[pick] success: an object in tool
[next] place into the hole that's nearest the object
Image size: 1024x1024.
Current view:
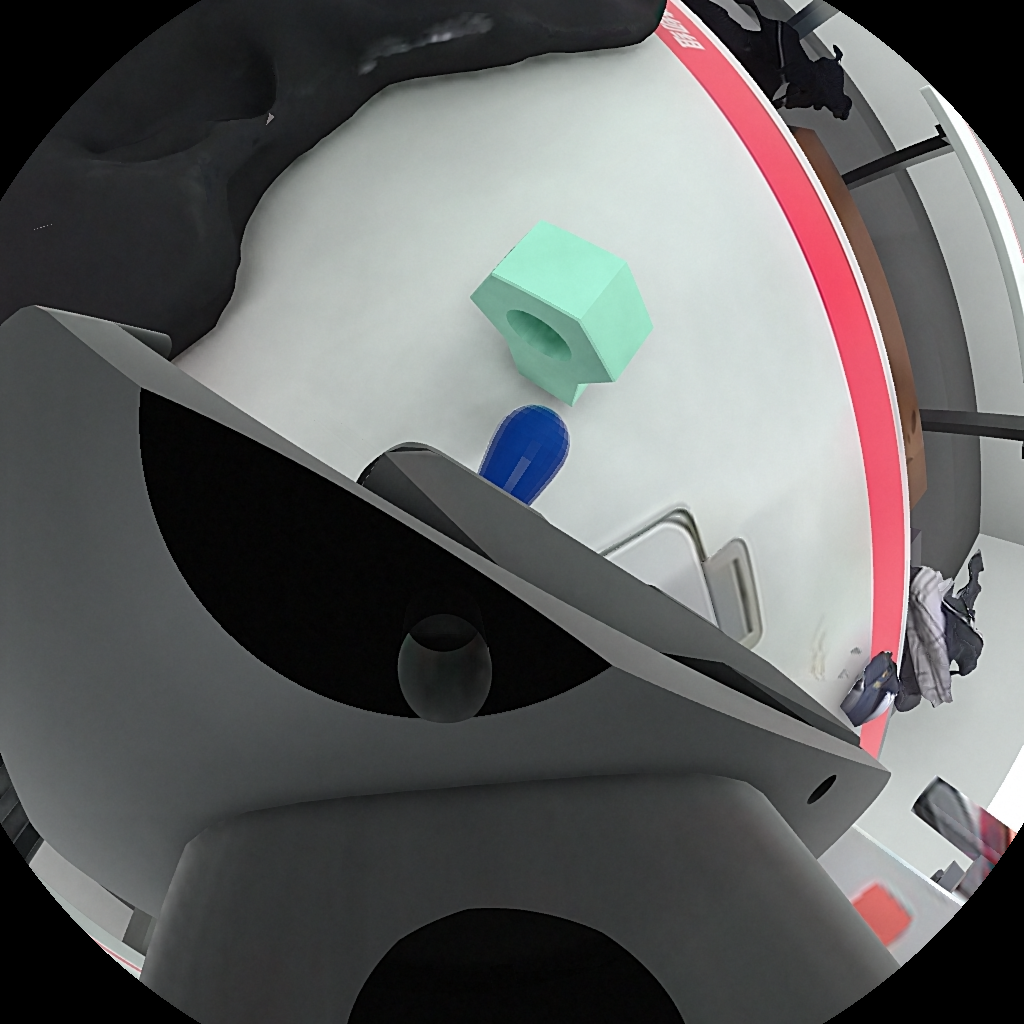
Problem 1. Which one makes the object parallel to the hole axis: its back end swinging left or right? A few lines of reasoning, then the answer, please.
Leading end at [551, 410]
20 mm back along its center line: [514, 471]
If it were straight, that would be at [509, 468]
The difference has a component of 5.7 px right
At about 3.6 px/mm, that's 5.7 / 3.6 = 1.6 mm
Its back end leans asin(1.6 / 20) = 5° that way, so its leading end points left
So: Left
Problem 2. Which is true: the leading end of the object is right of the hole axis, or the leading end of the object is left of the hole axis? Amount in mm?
Right, 15.6 mm
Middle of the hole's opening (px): [538, 336]
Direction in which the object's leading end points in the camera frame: [0.51, -0.86, -0.03]
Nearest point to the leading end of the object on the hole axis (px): [506, 377]
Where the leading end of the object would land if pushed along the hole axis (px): [581, 369]
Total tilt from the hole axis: 5°
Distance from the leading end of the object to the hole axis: 15.6 mm
